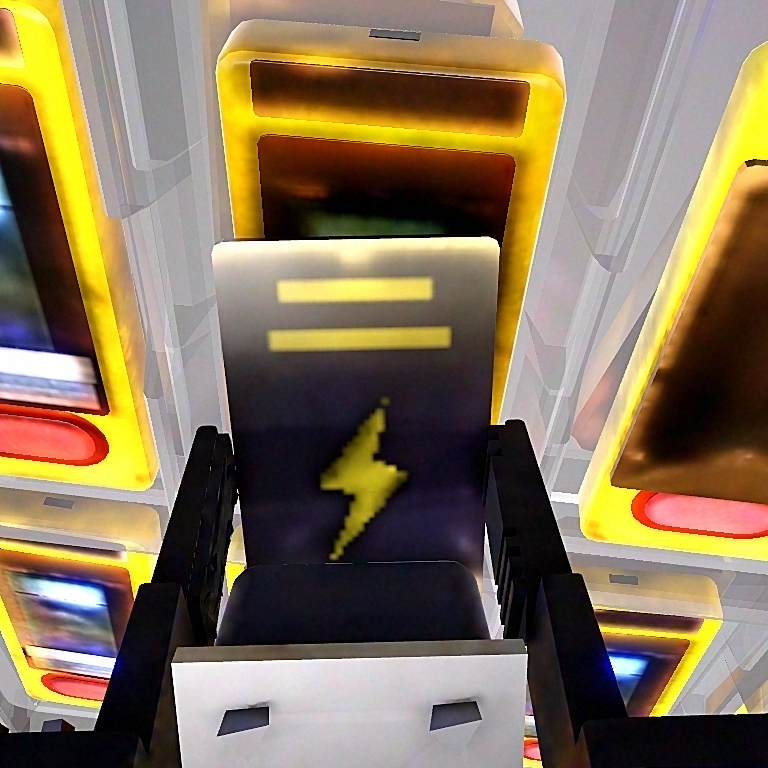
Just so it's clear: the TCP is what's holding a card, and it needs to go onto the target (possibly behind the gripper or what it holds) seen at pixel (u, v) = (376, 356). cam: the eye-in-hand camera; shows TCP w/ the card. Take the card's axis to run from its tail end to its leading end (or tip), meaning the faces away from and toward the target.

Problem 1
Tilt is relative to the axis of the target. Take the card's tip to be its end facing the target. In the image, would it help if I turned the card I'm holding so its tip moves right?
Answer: Yes
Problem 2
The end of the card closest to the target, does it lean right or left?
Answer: It leans left.
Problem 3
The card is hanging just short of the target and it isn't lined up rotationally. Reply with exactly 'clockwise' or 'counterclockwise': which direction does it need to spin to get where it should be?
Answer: clockwise
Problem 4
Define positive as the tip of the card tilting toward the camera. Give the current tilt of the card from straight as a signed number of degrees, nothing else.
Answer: -19
